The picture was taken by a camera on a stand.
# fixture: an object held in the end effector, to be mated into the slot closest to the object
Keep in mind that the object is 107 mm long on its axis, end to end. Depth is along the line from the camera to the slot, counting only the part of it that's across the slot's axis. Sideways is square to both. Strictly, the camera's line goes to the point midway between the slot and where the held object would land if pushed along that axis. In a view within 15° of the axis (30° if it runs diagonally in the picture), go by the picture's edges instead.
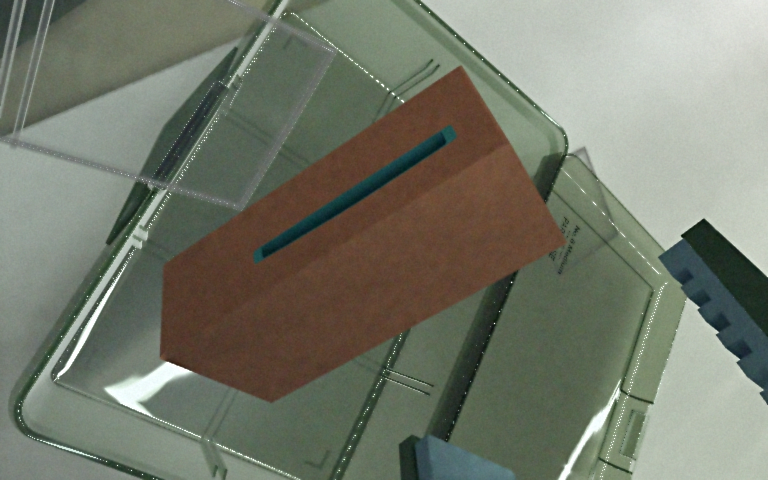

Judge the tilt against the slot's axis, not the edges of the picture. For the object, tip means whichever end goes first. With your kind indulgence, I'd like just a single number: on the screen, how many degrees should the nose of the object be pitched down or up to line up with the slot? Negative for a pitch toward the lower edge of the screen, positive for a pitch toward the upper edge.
-23°

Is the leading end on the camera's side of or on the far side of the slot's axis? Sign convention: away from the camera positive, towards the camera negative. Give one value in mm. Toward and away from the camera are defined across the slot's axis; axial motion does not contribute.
+15.5

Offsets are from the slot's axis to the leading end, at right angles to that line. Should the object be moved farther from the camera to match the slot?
No

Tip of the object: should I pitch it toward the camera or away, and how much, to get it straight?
Away, 9°
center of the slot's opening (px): (348, 199)
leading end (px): (285, 138)
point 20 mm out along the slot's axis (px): (295, 149)
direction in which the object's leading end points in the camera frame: [0.81, 0.22, 0.55]
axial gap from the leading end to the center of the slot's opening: 14.3 mm
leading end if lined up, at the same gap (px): (312, 164)
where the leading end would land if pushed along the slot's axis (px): (320, 172)
